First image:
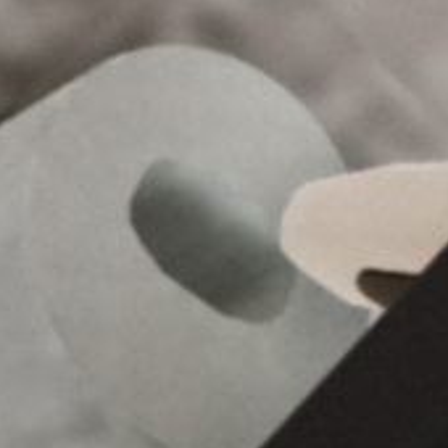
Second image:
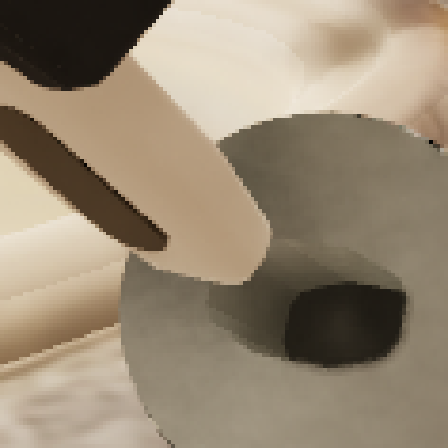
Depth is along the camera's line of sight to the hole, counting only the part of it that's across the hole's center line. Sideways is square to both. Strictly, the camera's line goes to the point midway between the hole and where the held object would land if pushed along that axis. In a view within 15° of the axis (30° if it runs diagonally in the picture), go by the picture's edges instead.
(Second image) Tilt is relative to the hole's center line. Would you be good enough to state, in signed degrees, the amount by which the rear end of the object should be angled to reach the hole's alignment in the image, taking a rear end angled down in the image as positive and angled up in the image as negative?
+10°
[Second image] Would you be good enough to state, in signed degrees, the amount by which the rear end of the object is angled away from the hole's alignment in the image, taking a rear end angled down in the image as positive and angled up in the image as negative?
-10°
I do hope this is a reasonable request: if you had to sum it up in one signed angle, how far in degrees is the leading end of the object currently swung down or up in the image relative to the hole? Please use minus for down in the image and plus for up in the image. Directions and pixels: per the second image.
-10°
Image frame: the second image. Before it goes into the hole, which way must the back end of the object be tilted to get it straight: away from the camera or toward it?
The back end must be tilted 12° toward the camera.
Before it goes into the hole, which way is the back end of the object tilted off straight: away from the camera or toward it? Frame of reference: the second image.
The back end is tilted 12° away from the camera.
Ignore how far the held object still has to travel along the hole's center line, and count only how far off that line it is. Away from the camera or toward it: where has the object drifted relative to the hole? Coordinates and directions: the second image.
Away from it
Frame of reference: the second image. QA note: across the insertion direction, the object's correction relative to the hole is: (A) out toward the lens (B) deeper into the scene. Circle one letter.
A
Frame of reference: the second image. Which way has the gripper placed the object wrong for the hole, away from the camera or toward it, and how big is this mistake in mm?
Away from the camera, 2.5 mm.
